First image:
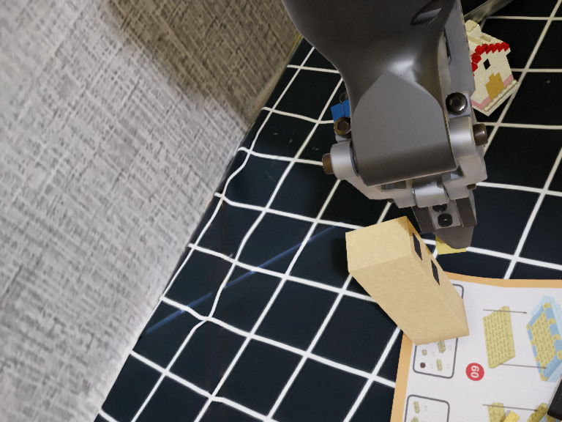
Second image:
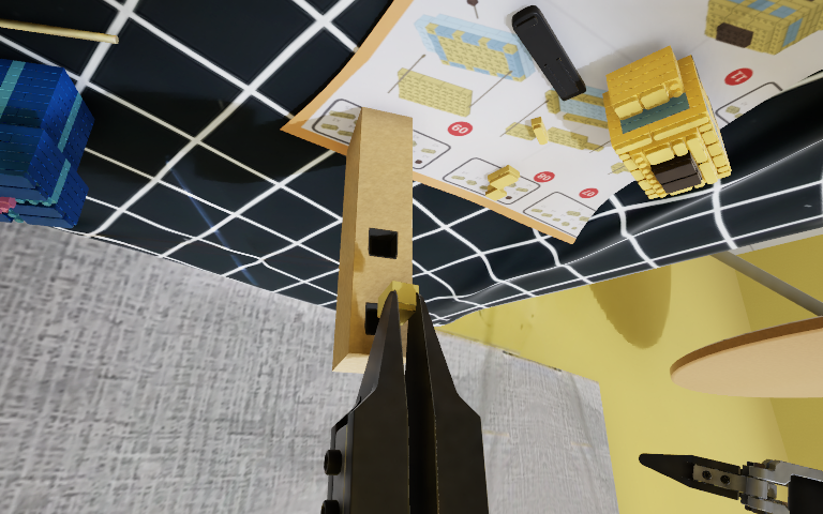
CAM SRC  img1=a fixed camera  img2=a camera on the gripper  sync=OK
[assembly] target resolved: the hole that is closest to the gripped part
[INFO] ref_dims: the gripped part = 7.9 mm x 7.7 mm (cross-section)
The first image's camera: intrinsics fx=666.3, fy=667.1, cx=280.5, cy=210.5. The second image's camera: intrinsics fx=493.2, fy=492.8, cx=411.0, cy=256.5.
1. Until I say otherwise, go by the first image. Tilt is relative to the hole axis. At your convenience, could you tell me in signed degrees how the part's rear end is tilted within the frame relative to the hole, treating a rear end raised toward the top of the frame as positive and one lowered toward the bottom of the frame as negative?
-8°
